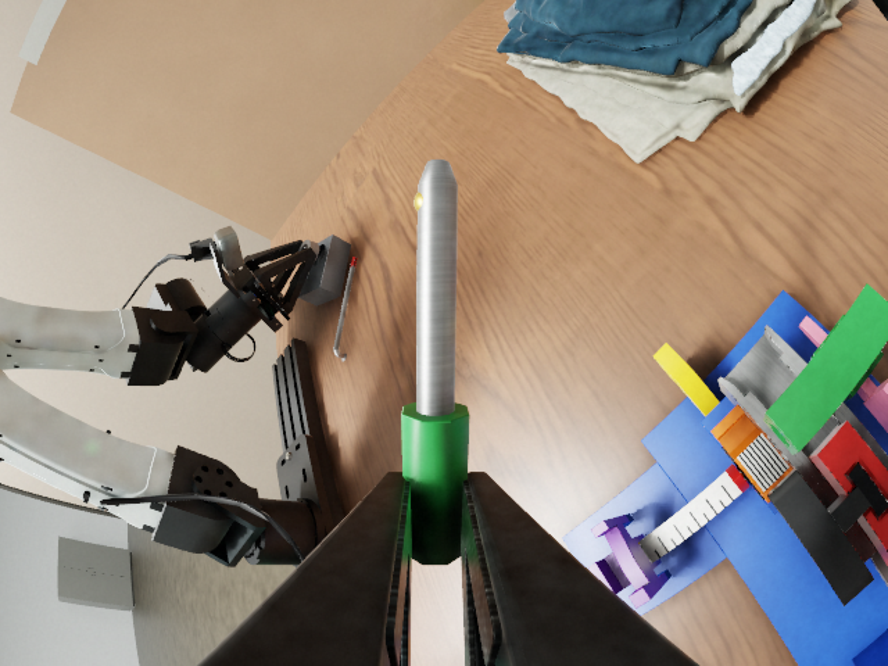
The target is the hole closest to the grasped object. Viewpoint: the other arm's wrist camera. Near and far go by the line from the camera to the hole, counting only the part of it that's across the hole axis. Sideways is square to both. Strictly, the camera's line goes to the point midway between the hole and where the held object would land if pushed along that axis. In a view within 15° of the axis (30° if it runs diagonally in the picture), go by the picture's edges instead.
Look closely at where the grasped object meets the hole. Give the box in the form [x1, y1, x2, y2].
[240, 180, 380, 320]
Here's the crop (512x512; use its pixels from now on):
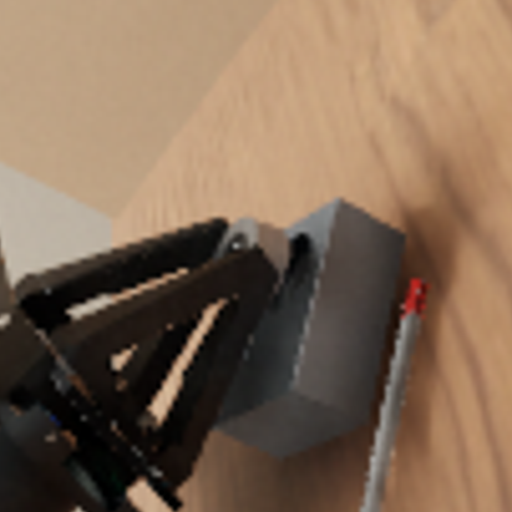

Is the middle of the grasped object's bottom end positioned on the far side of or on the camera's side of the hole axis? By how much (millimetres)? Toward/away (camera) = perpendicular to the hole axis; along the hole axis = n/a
Hard to tell from this view: probably between 12.0 mm to the camera's side and 7.0 mm to the far side. I'd look again from closer, or from another side.

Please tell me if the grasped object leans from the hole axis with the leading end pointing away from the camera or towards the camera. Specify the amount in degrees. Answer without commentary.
away, 4.9°

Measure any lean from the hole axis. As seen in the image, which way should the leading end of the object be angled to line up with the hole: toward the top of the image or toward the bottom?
bottom

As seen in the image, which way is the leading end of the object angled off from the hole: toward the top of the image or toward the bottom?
top

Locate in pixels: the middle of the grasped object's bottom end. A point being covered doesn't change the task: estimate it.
(266, 268)

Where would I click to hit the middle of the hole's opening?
(286, 273)

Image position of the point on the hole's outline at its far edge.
(271, 265)

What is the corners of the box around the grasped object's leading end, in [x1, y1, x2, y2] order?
[243, 228, 290, 309]

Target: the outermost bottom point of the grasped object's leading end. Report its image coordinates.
(250, 308)

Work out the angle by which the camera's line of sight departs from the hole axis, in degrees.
66.5°

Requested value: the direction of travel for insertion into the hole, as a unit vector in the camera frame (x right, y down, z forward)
[0.65, 0.31, 0.69]

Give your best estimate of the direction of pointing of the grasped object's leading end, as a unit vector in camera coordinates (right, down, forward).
[0.64, 0.19, 0.75]

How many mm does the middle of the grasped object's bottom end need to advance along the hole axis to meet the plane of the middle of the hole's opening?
6.5 mm

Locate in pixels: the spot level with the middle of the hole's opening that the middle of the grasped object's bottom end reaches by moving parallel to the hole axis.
(281, 276)
